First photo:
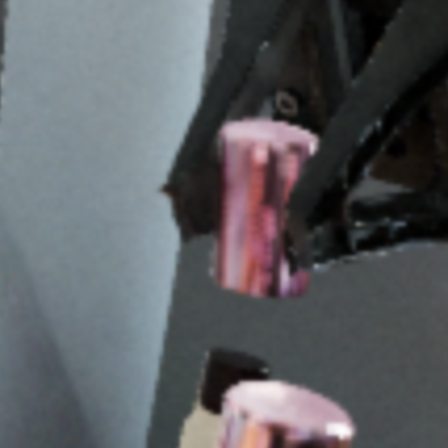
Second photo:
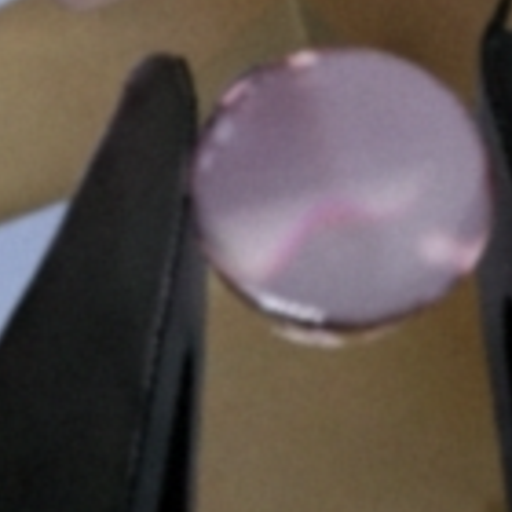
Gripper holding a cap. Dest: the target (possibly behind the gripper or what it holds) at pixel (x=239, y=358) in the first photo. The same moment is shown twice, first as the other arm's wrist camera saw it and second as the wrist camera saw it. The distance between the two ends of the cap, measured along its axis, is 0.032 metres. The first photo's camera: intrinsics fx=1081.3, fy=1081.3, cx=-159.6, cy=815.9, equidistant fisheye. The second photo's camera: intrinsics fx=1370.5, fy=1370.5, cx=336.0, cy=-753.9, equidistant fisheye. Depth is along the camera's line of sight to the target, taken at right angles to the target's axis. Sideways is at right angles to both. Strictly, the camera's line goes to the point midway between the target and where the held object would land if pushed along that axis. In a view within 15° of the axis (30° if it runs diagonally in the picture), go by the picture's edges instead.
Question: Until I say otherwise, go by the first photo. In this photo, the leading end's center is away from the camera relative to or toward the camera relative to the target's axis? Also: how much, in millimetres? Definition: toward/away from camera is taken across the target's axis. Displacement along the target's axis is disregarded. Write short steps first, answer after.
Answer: Leading end at (260,282), target at (239,358)
Gap along the axis ≈ 13.7 mm
Pushed straight on, it lands at (247,347)
Its miss has a component of 13.0 px away from the camera
Scale that way ≈ 1.19 px/mm
Offset = 13.0 / 1.19 = 10.9 mm
Final answer: away, 10.9 mm
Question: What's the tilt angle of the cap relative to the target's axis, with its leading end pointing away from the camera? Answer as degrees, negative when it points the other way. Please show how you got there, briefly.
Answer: If it were straight, the cap would be seen about 80° from end-on
It's seen about 73° from end-on
Its rear end leans 80 - 73 = 7° toward the camera, so its leading end points away from the camera
Final answer: 7
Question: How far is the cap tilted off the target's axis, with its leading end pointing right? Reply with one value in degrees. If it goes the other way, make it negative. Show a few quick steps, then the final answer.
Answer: Leading end at (260,282)
30 mm back along its center line: (270,133)
If it were straight, that would be at (285,134)
The difference has a component of 15.1 px left
At about 5.46 px/mm, that's 15.1 / 5.46 = 2.8 mm
Its rear end leans asin(2.8 / 30) = 5° that way, so its leading end points right
Final answer: 5
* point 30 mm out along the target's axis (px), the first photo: (266,206)
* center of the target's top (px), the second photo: (279,125)
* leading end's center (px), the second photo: (334,235)
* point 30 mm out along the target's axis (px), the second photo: (267,112)
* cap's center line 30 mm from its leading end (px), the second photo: (342,184)
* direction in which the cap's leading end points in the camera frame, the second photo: [-0.02, 0.74, 0.67]
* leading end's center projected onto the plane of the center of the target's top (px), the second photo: (333,228)
